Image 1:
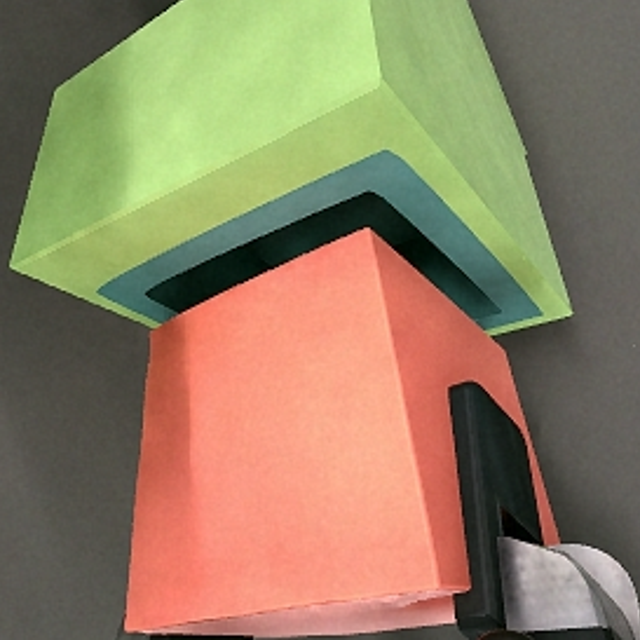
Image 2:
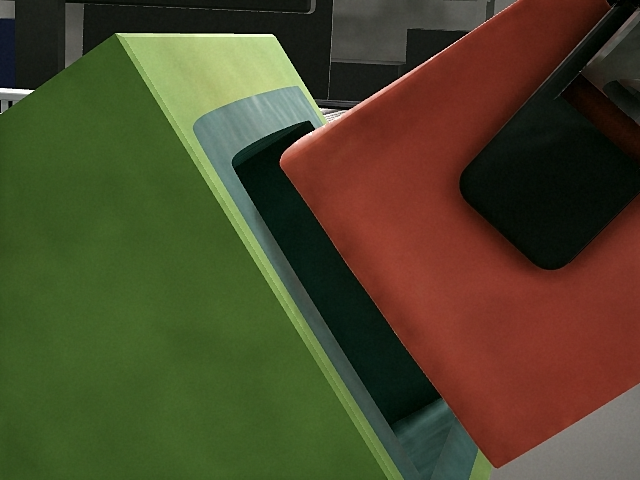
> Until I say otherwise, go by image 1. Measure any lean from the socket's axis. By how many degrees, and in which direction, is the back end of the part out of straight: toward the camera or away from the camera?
5°, toward the camera

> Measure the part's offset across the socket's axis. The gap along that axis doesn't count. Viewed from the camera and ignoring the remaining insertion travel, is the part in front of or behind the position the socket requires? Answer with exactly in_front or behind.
behind

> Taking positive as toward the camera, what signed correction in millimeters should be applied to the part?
+4.0 mm
